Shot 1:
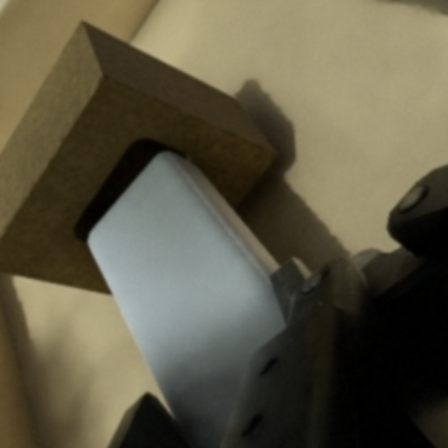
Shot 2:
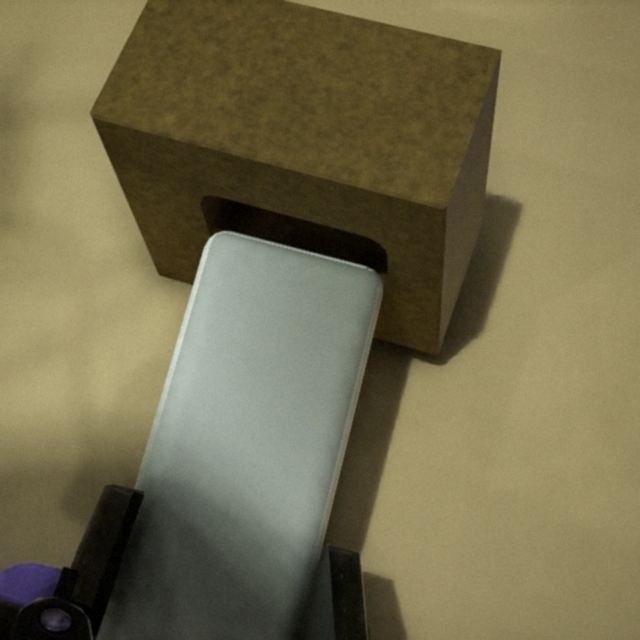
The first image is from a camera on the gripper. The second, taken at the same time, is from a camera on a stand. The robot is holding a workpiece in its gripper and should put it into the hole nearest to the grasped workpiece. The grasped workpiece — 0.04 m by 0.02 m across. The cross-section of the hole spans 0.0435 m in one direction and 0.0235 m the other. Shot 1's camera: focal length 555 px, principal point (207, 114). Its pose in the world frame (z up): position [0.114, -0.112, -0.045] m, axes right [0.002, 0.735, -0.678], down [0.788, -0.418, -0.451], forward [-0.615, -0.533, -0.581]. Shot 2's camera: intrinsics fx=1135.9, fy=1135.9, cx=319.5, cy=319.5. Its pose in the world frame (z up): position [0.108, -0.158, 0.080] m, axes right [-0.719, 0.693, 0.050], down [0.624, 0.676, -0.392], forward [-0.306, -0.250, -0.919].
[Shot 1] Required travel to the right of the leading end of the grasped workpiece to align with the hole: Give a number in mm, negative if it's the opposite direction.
-2.1
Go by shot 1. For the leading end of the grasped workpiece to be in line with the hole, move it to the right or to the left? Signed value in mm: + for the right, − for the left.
-2.1
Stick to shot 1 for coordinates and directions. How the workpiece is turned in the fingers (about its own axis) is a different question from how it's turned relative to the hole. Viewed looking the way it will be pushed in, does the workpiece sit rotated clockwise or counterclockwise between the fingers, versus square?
counterclockwise
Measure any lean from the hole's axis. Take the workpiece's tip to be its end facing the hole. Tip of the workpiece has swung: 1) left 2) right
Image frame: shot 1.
1
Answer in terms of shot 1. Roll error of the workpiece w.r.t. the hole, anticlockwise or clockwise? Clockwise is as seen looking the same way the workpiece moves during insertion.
Clockwise
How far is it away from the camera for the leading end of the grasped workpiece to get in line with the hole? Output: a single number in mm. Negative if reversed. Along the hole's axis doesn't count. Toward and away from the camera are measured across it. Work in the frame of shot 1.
0.0
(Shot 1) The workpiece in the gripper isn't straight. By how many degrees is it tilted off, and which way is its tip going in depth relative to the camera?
3.0°, tip toward the camera
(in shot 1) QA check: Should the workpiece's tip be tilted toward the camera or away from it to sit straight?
The tip should be tilted 3.0° away from the camera.
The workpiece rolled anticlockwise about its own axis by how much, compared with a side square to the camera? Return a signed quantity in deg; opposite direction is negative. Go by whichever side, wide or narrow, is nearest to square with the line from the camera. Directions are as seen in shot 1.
21.8
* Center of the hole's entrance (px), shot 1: (132, 197)
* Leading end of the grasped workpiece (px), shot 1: (140, 199)
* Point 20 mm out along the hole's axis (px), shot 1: (147, 240)
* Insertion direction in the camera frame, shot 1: [-0.33, -0.52, 0.79]
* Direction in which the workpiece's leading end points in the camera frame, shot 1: [-0.49, -0.50, 0.72]
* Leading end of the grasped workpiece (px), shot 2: (297, 257)
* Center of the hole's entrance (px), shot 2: (294, 242)
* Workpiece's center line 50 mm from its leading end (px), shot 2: (239, 475)
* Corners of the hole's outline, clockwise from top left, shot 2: (195, 190), (386, 242), (388, 292), (212, 243)
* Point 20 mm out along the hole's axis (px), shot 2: (262, 320)
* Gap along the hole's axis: 2.5 mm
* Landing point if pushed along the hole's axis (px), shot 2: (301, 247)
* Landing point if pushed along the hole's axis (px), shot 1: (138, 194)
